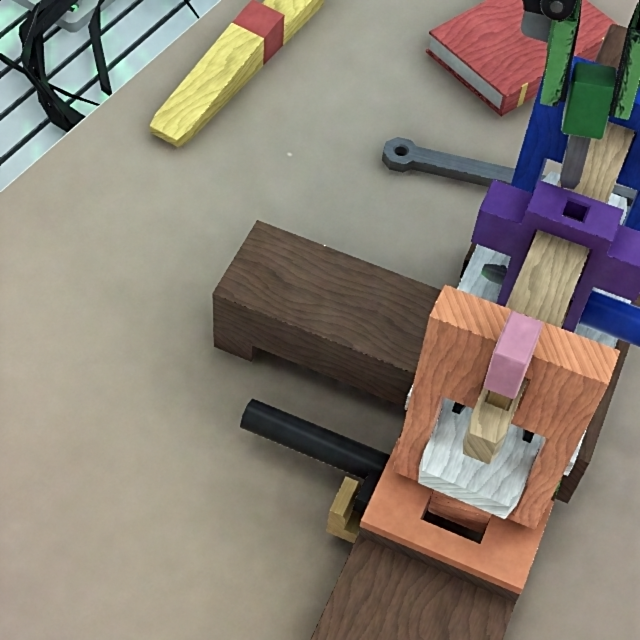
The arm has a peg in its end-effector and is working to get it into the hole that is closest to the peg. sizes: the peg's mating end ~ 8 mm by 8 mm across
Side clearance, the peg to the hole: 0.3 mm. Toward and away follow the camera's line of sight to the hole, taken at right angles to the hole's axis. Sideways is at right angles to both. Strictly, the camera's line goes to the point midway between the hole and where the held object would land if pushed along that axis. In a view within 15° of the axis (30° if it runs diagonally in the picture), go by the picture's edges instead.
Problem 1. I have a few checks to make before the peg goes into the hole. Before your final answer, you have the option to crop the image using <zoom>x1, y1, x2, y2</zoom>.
<zoom>480, 100, 630, 250</zoom>
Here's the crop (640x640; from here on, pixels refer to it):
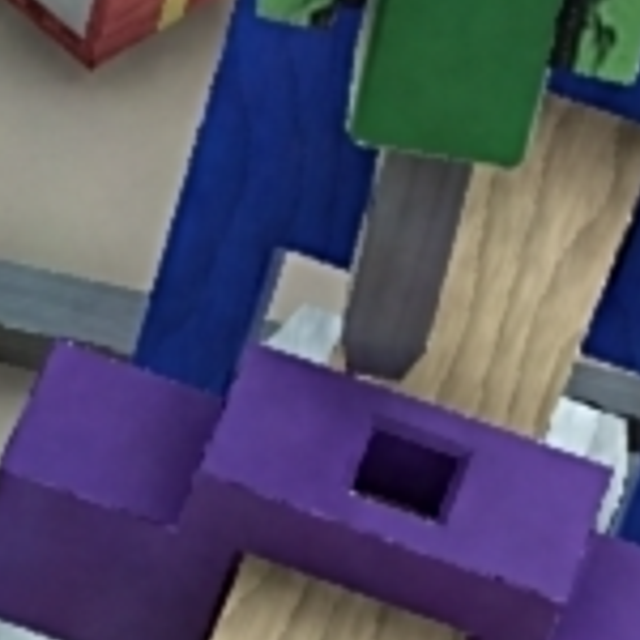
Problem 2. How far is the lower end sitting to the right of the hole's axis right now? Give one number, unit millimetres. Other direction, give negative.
-6.0
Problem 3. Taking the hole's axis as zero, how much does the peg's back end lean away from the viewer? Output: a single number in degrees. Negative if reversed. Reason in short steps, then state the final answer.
If it were straight, the peg would be seen about 43° from end-on
It's seen about 54° from end-on
Its back end leans 54 - 43 = 11° away from the viewer, so its lower end points toward the viewer
Final answer: +11
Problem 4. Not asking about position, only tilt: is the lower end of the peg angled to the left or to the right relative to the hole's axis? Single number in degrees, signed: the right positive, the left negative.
+5
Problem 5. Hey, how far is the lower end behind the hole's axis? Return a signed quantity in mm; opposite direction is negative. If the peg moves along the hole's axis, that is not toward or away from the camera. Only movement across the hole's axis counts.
+8.0
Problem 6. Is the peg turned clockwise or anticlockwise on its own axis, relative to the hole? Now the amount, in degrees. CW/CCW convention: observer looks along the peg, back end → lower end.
Anticlockwise, 11 degrees
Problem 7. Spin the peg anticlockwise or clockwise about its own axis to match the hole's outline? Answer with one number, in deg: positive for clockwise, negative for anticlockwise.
+11
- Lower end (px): (375, 363)
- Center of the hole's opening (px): (406, 468)
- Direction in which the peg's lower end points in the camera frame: [-0.05, 0.72, 0.69]
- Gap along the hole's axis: 3.6 mm
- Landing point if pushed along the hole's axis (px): (366, 388)
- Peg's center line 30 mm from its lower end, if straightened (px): (453, 142)
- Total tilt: 12 degrees
